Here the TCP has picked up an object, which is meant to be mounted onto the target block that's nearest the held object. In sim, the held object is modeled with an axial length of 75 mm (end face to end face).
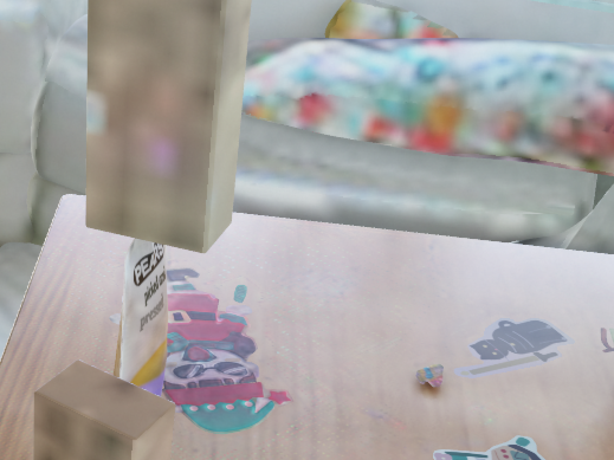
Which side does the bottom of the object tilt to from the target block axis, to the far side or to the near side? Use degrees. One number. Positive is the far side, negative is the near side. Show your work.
Bottom at (159, 226)
30 mm back along its center line: (165, 74)
If it were straight, that would be at (171, 77)
The difference has a component of 2.6 px to the far side
At about 2.04 px/mm, that's 2.6 / 2.04 = 1.3 mm
Its back end leans asin(1.3 / 30) = 2° that way, so its bottom points to the near side
=> -2
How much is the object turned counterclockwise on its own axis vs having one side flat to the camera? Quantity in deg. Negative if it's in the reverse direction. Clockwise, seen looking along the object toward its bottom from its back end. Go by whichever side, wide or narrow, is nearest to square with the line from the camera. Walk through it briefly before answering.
Across its bottom, its midline runs from (100, 213) to (219, 239)
Square to the camera, that would run from (94, 223) to (223, 228)
So it's rolled about 22° clockwise
=> -22
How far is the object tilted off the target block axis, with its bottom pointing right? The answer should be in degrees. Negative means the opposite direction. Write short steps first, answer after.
Bottom at (159, 226)
30 mm back along its center line: (165, 74)
If it were straight, that would be at (171, 77)
The difference has a component of 5.8 px left
At about 5.61 px/mm, that's 5.8 / 5.61 = 1.0 mm
Its back end leans asin(1.0 / 30) = 2° that way, so its bottom points right
=> 2
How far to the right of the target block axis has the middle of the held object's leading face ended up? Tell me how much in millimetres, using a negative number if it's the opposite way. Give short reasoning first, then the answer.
Bottom at (159, 226), target block at (105, 397)
Gap along the axis ≈ 32.6 mm
Pushed straight on, it lands at (148, 363)
Its miss has a component of 40.4 px right
Scale that way ≈ 4.88 px/mm
Offset = 40.4 / 4.88 = 8.3 mm
=> 8.3
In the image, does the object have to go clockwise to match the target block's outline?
Yes.
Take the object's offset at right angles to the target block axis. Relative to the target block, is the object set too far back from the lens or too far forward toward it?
Too far back from the lens, 12.7 mm.
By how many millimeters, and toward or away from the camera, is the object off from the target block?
12.7 mm away from the camera.
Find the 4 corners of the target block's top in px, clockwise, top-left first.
(31, 391), (77, 356), (178, 402), (135, 441)
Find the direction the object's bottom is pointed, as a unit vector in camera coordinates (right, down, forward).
[-0.05, 0.85, 0.53]
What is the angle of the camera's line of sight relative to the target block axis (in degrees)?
53
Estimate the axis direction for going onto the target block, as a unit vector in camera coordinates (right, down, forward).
[-0.08, 0.82, 0.56]
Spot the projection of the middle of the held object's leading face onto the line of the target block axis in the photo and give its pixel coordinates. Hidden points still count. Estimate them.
(112, 255)
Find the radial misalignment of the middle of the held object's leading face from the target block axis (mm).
15.2
